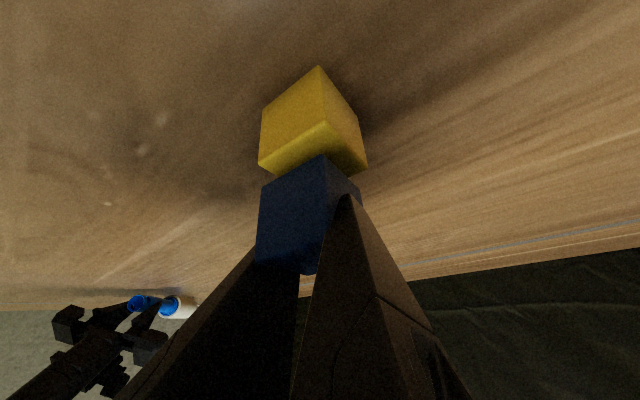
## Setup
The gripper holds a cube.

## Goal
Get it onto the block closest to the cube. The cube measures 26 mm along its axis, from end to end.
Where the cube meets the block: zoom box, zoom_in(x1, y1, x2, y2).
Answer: zoom_in(190, 50, 460, 320)
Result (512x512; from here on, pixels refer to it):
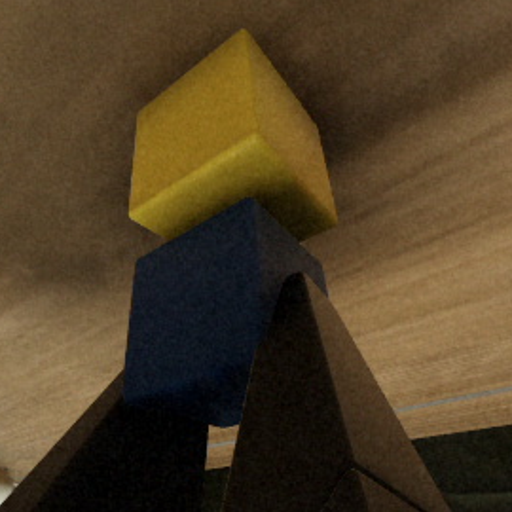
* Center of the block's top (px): (237, 223)
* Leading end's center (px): (231, 261)
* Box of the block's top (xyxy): [124, 134, 341, 277]
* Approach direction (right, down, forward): [-0.07, -0.87, 0.48]
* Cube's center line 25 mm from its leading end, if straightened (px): (239, 398)
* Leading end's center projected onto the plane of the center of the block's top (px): (230, 241)
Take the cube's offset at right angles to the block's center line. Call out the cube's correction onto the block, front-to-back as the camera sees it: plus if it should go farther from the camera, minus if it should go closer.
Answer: -5.5 mm
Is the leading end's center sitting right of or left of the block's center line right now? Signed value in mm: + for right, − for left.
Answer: -1.6
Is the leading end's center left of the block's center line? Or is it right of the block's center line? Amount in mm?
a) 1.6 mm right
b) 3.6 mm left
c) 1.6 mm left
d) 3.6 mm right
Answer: c
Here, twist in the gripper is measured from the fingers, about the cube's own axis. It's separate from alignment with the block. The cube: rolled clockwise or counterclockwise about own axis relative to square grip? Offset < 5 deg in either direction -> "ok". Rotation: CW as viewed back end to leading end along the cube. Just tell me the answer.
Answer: ok
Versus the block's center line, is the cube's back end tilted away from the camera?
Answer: No
